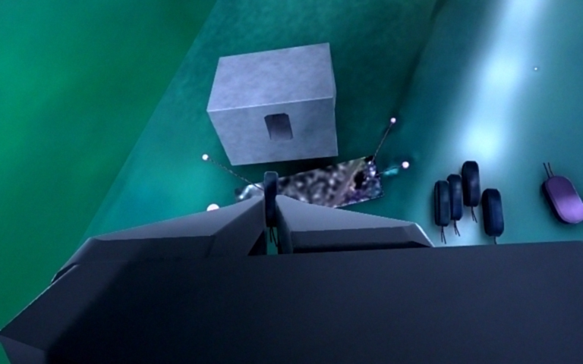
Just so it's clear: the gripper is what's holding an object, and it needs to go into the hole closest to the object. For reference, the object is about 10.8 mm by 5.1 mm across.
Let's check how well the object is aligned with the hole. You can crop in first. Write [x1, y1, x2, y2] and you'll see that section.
[200, 90, 400, 290]
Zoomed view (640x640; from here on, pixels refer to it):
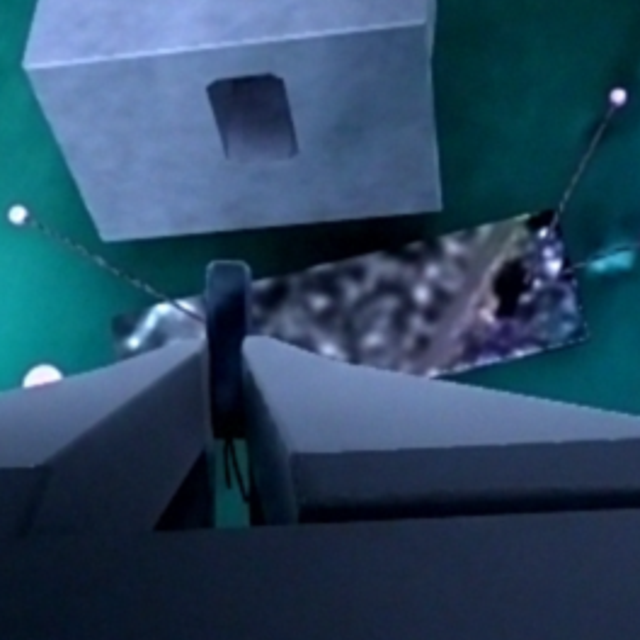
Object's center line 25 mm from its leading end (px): (230, 459)
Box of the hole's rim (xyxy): [207, 73, 298, 164]
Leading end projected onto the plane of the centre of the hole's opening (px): (238, 114)

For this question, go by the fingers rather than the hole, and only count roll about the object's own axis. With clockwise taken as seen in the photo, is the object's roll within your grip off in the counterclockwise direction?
No

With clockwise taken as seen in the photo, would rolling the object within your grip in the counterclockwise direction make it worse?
No

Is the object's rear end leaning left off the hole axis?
No

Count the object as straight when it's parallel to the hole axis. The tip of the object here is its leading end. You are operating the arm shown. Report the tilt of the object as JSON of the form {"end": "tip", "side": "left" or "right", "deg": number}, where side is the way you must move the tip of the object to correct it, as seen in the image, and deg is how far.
{"end": "tip", "side": "right", "deg": 4}
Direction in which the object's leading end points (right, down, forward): [-0.05, -0.81, 0.59]

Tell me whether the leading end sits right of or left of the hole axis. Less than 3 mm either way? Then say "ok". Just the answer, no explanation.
ok

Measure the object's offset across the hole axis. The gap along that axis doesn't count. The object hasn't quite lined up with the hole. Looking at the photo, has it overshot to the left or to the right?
It has overshot to the left.
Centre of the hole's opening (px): (254, 121)
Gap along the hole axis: 27 mm
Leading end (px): (227, 273)
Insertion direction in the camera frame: [0.02, -0.80, 0.60]

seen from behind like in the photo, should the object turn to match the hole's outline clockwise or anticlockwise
anticlockwise

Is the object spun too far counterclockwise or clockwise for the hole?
Clockwise

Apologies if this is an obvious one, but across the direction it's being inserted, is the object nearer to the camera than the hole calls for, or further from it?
nearer

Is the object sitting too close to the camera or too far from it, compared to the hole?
Too close
